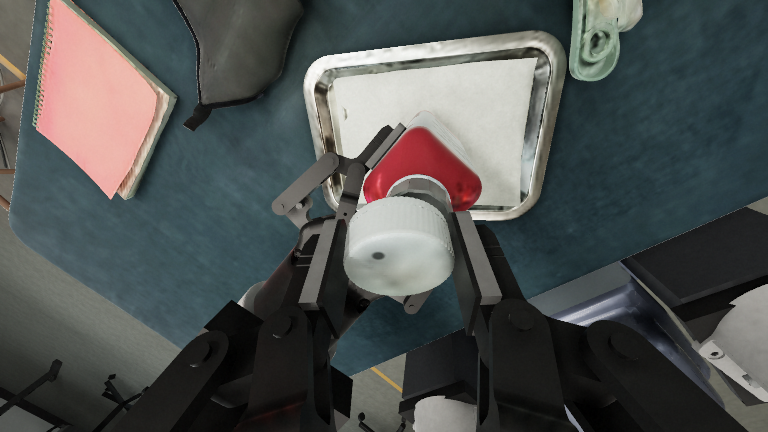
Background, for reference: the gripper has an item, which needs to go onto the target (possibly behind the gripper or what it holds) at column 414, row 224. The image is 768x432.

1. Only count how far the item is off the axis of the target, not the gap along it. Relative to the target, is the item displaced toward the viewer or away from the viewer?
Toward the viewer

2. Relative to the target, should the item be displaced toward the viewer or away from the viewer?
Away from the viewer

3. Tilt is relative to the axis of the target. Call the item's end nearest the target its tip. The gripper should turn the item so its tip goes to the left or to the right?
So the tip goes to the right.

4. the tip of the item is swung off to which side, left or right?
left

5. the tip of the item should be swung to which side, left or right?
right

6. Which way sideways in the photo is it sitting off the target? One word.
left

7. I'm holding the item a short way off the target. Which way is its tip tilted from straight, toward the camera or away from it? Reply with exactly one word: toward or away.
toward
